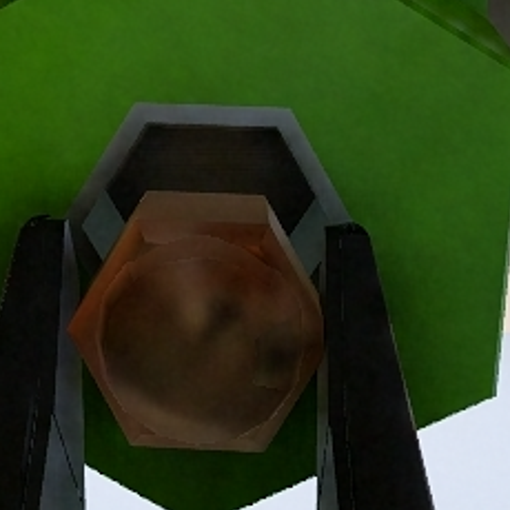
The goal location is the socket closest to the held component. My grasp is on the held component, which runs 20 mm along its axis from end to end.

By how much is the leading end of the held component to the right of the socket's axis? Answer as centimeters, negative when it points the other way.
-0.04
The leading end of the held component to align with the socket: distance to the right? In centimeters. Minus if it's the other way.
0.04
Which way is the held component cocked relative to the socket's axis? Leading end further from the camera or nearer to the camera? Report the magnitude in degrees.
13 deg further
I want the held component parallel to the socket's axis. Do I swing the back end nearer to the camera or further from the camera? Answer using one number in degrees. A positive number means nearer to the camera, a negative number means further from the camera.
-13
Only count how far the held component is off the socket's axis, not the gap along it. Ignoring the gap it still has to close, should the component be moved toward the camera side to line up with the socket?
Yes
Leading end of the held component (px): [203, 290]
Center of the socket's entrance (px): [209, 230]
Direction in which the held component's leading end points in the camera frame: [0.04, -0.04, 1.00]
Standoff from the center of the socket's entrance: 0.21 cm
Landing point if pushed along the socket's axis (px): [203, 279]
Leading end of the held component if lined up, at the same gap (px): [209, 241]
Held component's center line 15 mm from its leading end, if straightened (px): [200, 384]
